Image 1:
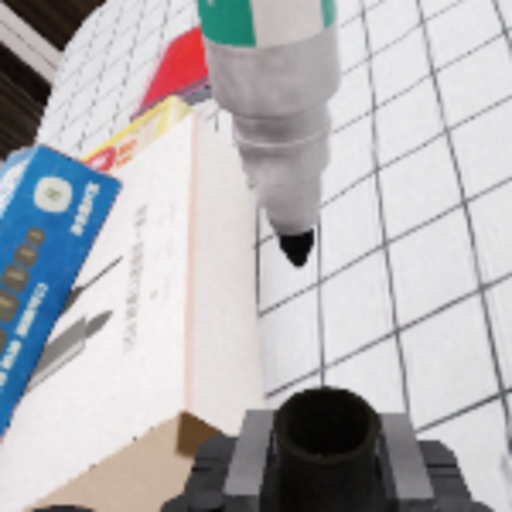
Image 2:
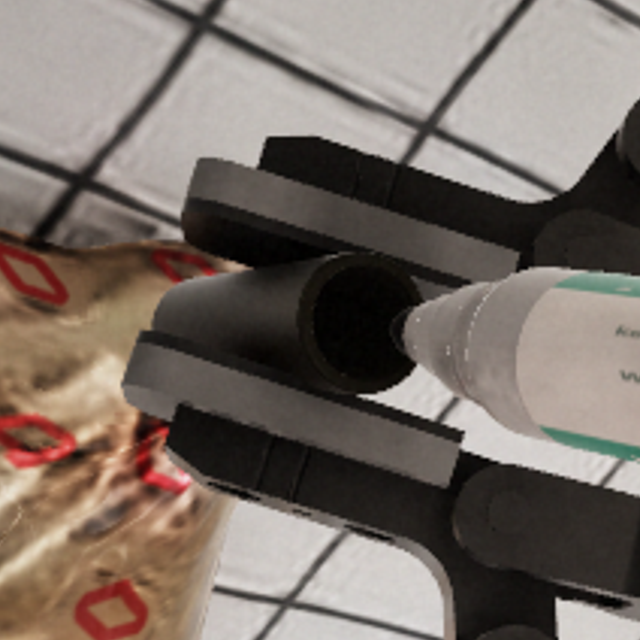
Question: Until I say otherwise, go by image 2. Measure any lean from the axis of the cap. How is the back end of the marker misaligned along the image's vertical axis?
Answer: Tilted down
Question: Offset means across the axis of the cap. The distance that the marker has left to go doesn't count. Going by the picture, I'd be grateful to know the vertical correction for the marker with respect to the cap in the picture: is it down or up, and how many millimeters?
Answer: Up, 0.7 mm
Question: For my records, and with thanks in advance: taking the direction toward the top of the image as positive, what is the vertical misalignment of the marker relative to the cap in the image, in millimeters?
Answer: -0.7 mm
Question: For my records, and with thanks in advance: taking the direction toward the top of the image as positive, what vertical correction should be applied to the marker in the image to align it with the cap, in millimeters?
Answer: +0.7 mm
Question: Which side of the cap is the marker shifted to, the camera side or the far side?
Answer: The camera side, 9.0 mm.
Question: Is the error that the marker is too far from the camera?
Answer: No
